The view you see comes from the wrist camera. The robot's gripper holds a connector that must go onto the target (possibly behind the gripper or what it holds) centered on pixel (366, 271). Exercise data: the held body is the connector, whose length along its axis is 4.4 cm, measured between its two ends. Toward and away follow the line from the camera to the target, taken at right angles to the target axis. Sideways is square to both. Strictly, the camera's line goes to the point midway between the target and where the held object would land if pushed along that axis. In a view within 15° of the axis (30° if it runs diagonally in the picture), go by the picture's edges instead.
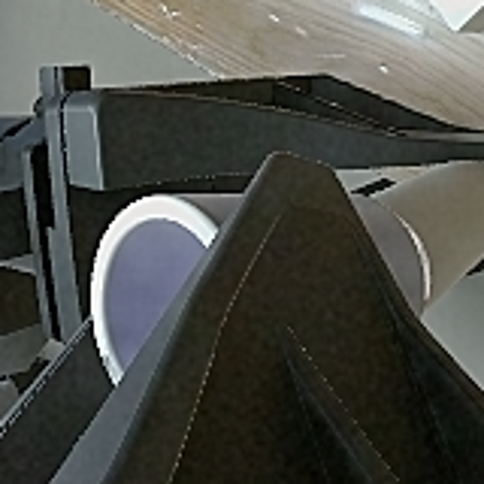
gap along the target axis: 8.3 mm
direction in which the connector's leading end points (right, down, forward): [0.65, 0.12, 0.75]

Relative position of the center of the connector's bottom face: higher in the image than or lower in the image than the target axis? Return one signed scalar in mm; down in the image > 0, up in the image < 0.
-0.2
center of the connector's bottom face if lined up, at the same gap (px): x=345, y=284
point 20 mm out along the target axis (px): x=312, y=305

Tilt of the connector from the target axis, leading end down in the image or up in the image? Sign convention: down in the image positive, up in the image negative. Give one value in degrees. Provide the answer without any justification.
11.2
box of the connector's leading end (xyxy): [276, 192, 427, 371]
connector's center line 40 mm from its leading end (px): x=180, y=314
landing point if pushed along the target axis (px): x=366, y=269
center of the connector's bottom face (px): x=346, y=282
